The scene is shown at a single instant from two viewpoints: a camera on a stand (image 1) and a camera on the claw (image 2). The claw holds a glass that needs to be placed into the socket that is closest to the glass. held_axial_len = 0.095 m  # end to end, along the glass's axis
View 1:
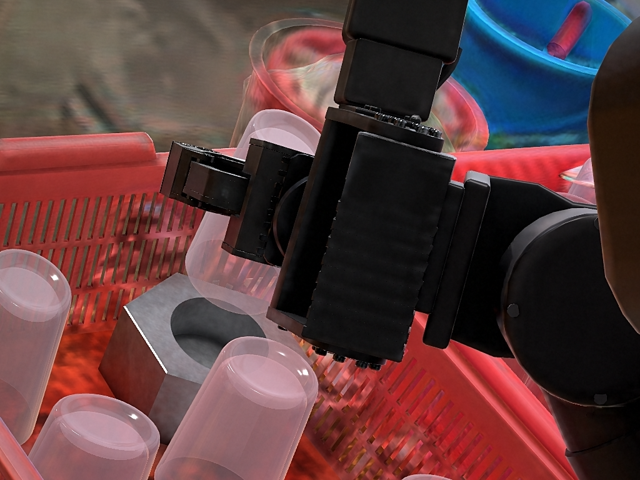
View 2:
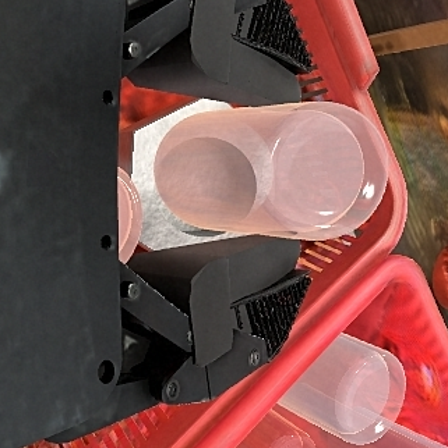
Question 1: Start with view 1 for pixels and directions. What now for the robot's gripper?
Move the glass 6 mm right and 21 mm to the far side. Then push it straight in.
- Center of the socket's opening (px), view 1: (219, 335)
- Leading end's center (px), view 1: (233, 276)
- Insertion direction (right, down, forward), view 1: [-0.36, 0.78, 0.51]
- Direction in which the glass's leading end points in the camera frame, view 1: [-0.35, 0.77, 0.54]
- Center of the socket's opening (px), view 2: (207, 187)
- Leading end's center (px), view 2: (217, 170)
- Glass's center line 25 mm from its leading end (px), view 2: (240, 171)
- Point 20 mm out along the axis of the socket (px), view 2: (222, 189)
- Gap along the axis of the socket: 53 mm
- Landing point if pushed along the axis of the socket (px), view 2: (178, 168)
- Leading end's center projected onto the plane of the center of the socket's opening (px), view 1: (201, 350)
